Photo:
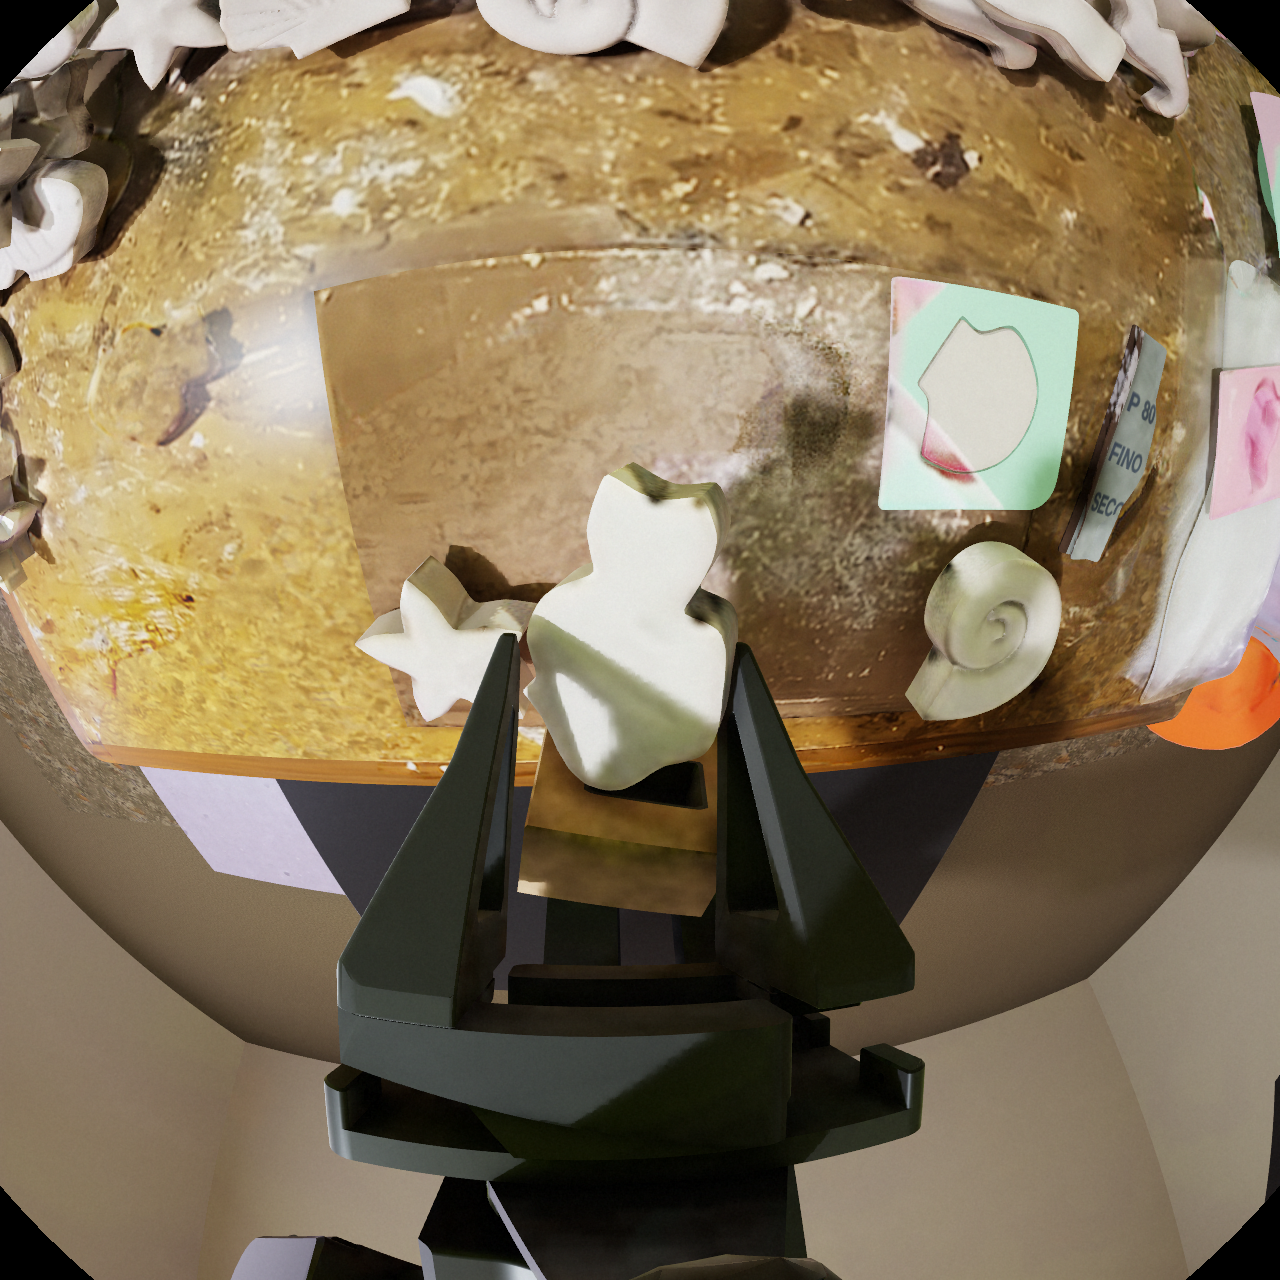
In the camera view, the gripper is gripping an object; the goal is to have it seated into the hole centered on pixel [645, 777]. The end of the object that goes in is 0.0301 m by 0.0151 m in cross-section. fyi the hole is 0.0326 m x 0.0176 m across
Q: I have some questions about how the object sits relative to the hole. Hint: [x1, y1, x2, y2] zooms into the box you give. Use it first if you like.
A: [340, 300, 890, 850]
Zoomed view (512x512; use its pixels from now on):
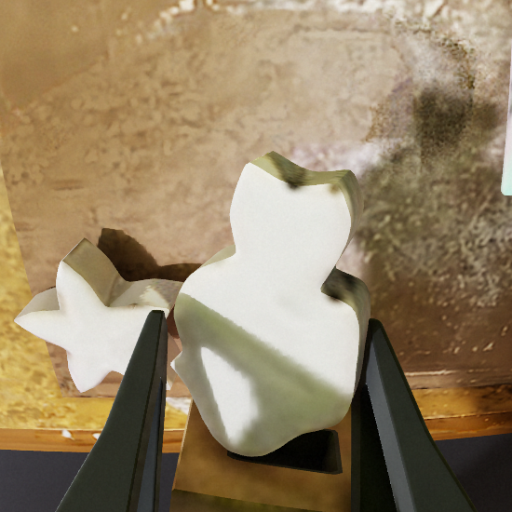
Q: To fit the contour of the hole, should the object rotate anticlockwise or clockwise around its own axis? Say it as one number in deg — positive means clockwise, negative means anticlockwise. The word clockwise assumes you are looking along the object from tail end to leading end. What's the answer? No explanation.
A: -21
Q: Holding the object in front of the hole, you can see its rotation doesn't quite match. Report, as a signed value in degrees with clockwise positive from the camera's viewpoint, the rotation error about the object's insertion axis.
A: +21 degrees
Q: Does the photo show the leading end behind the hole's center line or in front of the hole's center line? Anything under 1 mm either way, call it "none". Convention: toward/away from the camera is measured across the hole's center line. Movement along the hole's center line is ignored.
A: In front
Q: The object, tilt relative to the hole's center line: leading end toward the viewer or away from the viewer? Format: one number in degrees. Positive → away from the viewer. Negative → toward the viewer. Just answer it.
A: +1
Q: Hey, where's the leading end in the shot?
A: (240,437)
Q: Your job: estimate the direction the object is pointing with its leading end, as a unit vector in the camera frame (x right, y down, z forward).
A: [-0.22, 0.81, 0.55]
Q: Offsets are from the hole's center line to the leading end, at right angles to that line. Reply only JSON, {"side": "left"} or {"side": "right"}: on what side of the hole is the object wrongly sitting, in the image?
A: {"side": "left"}
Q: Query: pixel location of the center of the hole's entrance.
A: (284,444)
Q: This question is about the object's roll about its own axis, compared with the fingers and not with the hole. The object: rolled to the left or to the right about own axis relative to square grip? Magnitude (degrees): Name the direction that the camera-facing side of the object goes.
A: Left, 26 degrees
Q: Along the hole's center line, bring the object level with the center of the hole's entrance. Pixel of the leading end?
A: (238,446)
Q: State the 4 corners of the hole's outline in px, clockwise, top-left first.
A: (234,415), (334,431), (337,473), (229,456)
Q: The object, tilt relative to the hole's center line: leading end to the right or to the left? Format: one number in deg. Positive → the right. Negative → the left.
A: -1
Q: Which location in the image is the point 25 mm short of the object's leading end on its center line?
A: (257,373)
